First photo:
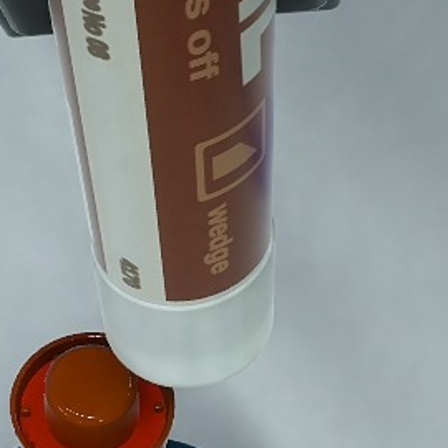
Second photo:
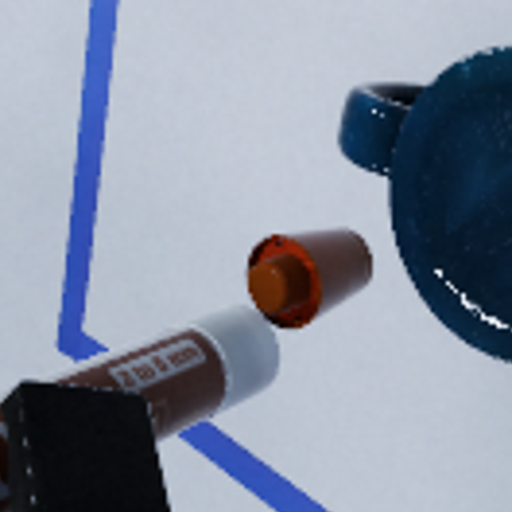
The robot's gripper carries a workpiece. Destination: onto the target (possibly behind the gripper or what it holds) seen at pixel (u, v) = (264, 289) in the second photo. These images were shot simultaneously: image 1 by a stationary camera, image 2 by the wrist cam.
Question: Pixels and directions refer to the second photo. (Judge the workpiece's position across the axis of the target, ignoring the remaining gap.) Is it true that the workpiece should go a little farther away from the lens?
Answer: No
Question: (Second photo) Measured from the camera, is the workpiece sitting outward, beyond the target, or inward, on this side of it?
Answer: Outward
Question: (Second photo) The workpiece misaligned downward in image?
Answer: Yes
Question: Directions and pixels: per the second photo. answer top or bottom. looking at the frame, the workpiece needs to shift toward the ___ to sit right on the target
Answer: top
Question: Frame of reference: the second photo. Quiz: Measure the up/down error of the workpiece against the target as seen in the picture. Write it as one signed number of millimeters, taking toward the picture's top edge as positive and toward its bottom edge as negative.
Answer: -9.2 mm
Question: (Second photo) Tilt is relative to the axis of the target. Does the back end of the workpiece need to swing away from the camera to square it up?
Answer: Yes
